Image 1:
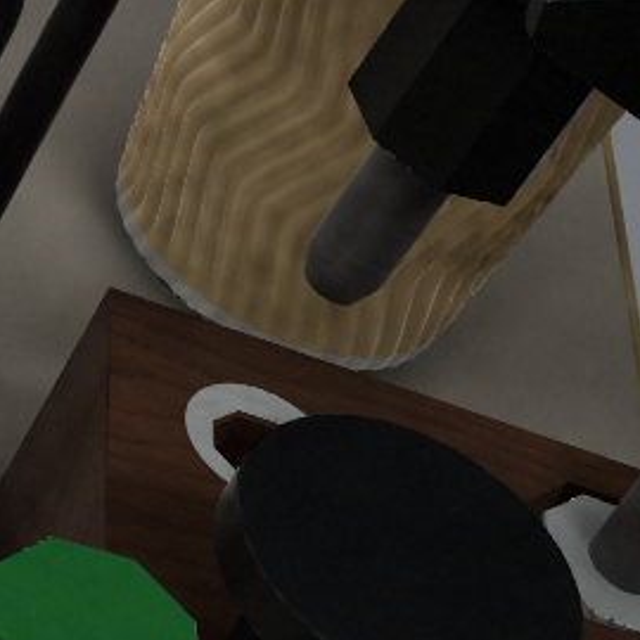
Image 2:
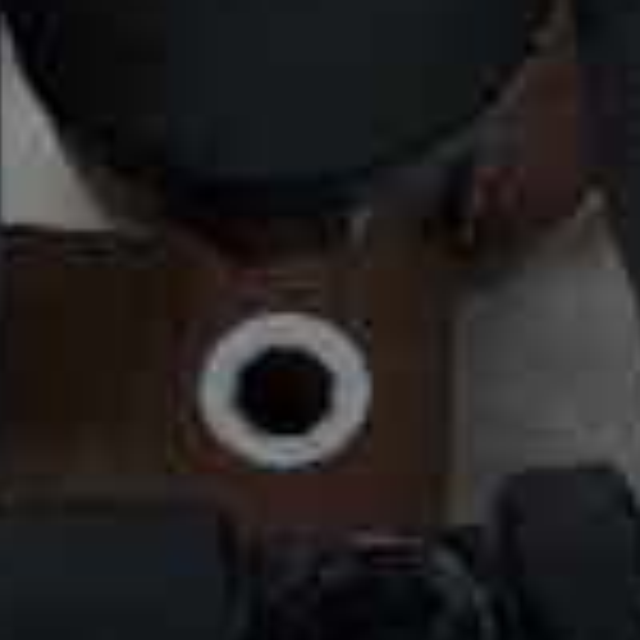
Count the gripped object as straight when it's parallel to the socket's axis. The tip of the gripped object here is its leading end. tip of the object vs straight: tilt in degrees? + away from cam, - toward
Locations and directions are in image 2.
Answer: +4°

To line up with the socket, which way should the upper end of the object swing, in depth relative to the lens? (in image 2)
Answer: Away from the lens

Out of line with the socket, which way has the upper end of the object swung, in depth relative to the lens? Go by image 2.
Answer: Toward the lens

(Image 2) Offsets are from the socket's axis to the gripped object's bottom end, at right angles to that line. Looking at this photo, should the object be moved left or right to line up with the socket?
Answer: It should be moved right.

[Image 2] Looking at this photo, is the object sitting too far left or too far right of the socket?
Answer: It's sitting too far left.

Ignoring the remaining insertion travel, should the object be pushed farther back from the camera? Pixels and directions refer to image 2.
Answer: No.
